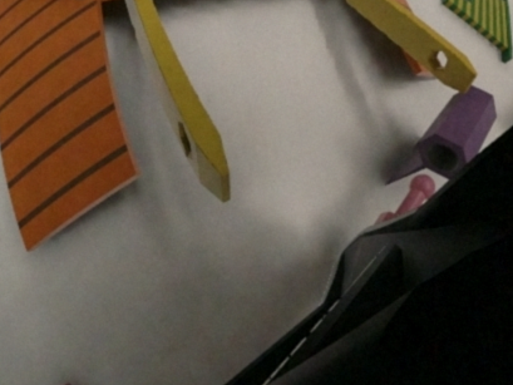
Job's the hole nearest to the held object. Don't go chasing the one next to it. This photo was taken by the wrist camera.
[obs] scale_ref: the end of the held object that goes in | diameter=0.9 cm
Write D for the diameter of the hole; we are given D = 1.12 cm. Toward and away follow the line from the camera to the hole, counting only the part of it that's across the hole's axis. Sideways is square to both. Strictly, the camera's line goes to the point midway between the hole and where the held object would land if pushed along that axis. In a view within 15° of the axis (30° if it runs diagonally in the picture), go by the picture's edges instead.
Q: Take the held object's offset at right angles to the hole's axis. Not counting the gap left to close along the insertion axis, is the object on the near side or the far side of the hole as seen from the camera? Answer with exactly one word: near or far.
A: far
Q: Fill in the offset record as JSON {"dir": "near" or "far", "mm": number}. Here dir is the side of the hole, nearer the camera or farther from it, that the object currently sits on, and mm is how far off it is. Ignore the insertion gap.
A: {"dir": "far", "mm": 6.8}
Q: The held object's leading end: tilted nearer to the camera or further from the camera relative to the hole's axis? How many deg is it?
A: 8 deg nearer
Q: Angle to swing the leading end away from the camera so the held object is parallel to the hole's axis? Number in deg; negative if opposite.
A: 8
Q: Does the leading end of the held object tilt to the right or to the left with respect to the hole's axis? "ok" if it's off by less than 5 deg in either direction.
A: ok
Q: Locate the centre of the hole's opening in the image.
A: [442, 157]
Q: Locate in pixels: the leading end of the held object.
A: [428, 177]
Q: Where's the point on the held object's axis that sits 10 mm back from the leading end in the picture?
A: [414, 199]
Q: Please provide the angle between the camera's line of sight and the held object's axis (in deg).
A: 58
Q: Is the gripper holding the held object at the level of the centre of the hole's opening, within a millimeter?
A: No
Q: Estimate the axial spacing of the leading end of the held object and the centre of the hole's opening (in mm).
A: 5.1
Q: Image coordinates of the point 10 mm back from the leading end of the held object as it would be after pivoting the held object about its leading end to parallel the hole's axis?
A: [415, 197]
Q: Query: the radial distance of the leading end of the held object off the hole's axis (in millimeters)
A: 6.8
